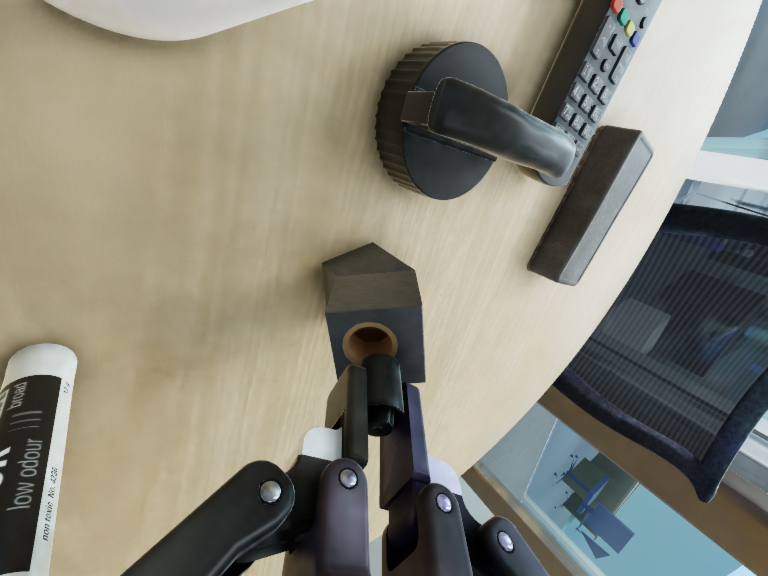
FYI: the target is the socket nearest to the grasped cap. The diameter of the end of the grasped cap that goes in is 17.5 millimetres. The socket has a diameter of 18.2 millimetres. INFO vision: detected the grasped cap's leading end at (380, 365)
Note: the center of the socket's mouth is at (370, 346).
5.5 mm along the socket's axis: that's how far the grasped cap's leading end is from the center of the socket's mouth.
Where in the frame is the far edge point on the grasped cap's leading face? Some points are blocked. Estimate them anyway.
(379, 377)
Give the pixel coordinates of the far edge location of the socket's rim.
(369, 364)
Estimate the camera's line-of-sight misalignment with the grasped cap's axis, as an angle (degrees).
50.7°
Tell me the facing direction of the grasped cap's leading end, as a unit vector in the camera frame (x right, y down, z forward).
[0.02, -0.61, 0.79]
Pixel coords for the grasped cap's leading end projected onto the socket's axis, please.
(369, 354)
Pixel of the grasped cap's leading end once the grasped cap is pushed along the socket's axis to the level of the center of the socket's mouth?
(380, 357)
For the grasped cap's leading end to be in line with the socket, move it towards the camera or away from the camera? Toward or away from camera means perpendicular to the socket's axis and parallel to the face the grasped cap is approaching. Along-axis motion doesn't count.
Towards
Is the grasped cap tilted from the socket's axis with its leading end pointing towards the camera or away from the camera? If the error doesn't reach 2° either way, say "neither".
Towards
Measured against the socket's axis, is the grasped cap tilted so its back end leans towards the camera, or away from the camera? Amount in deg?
Away, 13.0°
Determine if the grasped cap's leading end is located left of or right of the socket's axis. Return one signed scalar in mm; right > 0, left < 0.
4.4
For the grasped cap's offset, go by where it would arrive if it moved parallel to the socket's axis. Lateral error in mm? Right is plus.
4.4 mm
